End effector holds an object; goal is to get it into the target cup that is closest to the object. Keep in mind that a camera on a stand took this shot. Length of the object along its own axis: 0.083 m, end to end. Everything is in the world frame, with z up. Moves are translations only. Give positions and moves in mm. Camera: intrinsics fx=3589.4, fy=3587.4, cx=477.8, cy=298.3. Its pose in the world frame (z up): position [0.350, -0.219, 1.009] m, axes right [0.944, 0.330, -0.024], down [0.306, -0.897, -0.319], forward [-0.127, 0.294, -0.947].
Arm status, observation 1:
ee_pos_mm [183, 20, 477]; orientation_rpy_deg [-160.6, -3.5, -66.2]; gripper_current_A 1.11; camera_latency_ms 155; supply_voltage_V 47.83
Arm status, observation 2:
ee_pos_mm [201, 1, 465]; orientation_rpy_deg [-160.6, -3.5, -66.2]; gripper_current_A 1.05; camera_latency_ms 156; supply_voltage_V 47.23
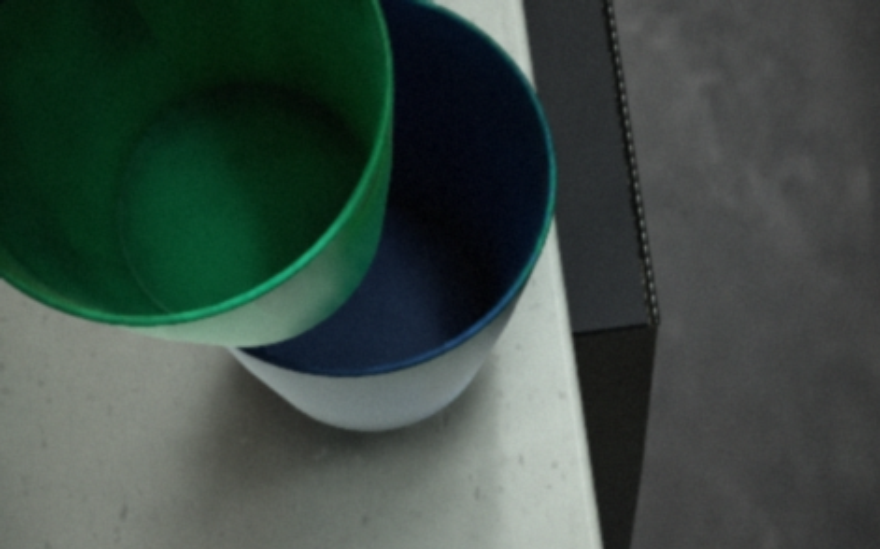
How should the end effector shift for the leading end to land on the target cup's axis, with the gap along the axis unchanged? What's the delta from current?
[13, 17, 0]
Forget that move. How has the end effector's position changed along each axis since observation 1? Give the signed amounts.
[18, -19, -12]
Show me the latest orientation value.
[-160.6, -3.5, -66.2]
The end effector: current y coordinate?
1 mm
